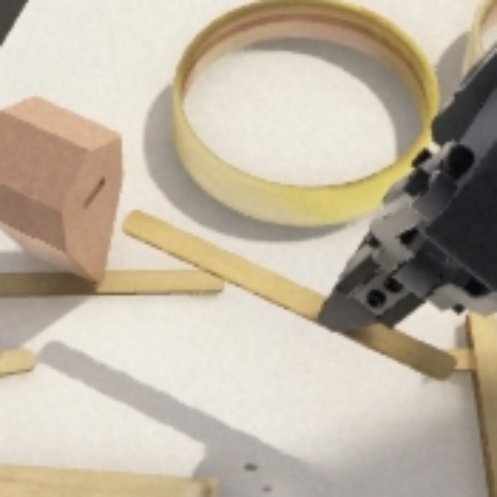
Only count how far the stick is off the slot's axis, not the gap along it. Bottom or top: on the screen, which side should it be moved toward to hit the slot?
top
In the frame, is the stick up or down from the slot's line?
It's down from the line in the frame.
